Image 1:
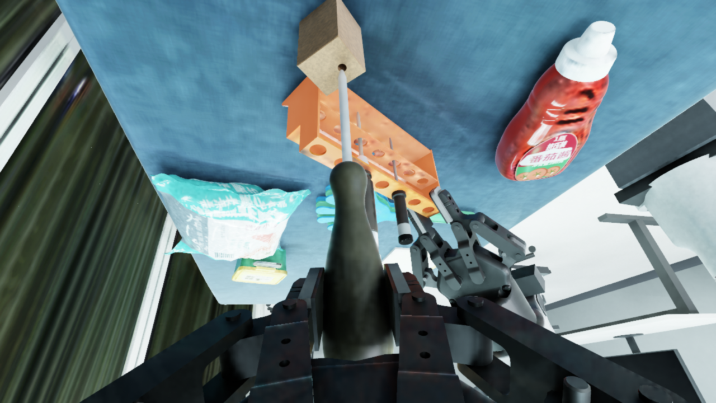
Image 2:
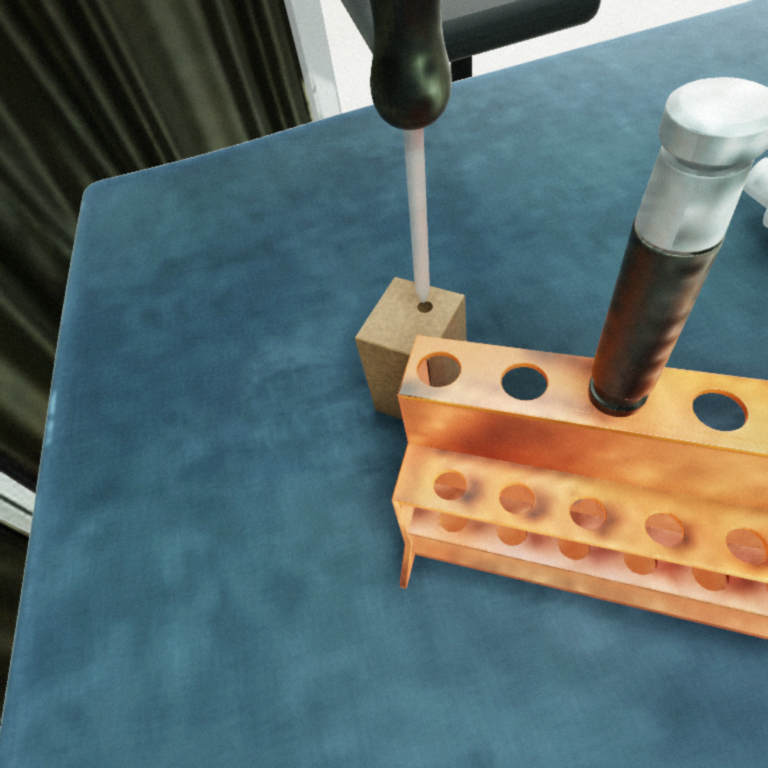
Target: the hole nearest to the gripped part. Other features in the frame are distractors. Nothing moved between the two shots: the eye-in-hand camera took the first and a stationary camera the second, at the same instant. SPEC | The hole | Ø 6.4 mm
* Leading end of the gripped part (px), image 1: (341, 71)
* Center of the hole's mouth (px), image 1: (342, 67)
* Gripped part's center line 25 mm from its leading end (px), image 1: (343, 98)
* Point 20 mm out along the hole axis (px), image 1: (343, 86)
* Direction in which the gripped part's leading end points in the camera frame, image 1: [-0.07, -0.89, 0.45]
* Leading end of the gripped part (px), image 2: (423, 300)
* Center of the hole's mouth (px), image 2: (425, 306)
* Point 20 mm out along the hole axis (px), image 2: (420, 270)
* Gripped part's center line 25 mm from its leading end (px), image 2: (420, 255)
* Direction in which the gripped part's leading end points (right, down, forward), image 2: [0.10, 0.51, 0.85]
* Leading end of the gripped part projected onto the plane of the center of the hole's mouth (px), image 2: (423, 306)
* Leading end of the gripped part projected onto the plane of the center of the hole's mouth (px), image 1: (341, 67)
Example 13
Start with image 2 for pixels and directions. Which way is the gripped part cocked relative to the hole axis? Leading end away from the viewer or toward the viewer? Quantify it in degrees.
4° away
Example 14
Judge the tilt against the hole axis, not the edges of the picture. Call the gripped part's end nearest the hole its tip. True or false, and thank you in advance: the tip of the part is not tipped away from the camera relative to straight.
False
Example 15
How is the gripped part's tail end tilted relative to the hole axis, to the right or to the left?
Right
